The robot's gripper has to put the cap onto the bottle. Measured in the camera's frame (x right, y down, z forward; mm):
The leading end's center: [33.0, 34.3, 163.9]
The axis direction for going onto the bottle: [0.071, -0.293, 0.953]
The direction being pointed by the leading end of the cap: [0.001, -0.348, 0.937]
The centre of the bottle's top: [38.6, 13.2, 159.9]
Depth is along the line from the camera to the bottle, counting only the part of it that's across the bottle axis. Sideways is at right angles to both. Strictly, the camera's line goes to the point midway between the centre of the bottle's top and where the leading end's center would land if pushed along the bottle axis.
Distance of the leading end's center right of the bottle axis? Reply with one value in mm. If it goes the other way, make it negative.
-12.2
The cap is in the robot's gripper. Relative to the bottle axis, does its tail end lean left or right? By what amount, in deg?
right, 3°
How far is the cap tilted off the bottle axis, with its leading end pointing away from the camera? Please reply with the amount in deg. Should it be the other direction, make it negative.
-4
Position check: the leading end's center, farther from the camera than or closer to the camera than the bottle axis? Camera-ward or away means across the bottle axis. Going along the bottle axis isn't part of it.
farther
